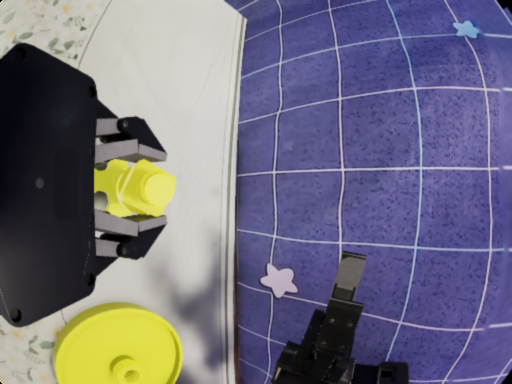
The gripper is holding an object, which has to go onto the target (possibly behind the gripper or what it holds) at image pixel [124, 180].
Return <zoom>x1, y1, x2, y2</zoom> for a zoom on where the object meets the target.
<zoom>100, 140, 200, 240</zoom>
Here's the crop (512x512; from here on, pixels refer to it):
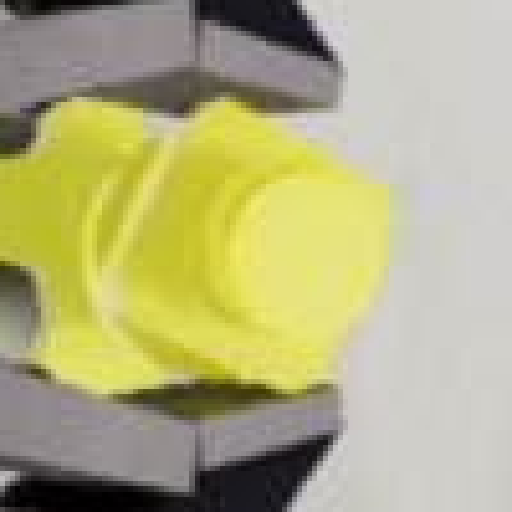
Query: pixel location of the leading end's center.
[186, 252]
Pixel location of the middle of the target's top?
[127, 206]
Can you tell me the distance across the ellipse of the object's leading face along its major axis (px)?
221 px
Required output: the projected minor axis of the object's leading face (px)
206 px
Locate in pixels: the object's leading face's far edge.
[288, 240]
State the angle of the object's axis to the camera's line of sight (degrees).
9°
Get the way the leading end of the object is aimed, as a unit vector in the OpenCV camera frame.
[-0.64, 0.00, 0.77]
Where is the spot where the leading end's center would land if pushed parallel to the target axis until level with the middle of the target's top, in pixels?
[128, 255]
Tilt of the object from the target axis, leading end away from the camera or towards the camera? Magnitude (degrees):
Away, 15°
